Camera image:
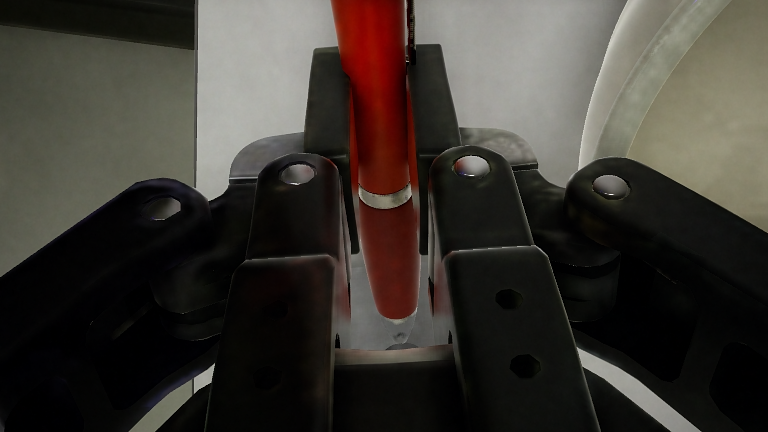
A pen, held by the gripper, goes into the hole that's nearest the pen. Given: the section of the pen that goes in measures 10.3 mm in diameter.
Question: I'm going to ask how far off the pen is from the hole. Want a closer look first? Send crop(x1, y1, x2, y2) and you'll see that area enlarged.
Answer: crop(310, 240, 500, 430)
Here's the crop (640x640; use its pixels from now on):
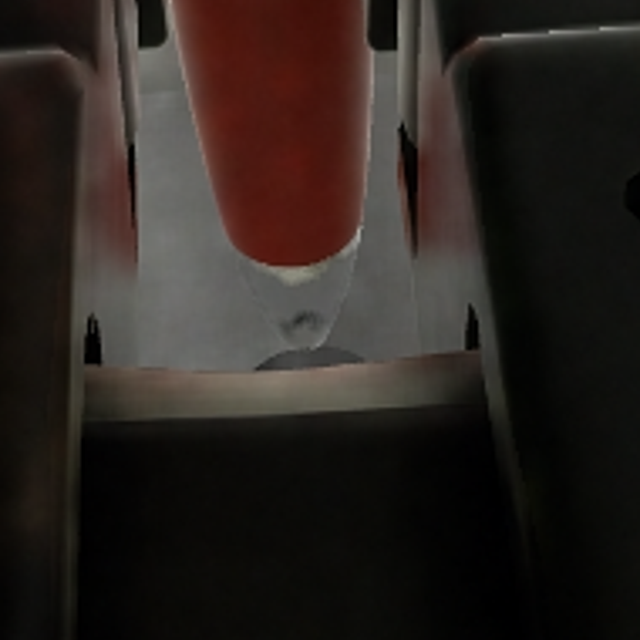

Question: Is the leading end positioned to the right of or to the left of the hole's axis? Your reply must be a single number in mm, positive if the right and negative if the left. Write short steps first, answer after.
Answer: Leading end at (304, 336), hole at (312, 405)
Gap along the axis ≈ 7.5 mm
Pushed straight in, it lands at (312, 400)
Its miss has a component of 0.7 px to the right
Scale that way ≈ 12.92 px/mm
Offset = 0.7 / 12.92 = 0.1 mm
Answer: 0.1

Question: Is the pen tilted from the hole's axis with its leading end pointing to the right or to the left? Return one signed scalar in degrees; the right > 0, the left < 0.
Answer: -1
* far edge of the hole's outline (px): (304, 346)
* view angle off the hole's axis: 40°
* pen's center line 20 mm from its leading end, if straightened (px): (280, 148)
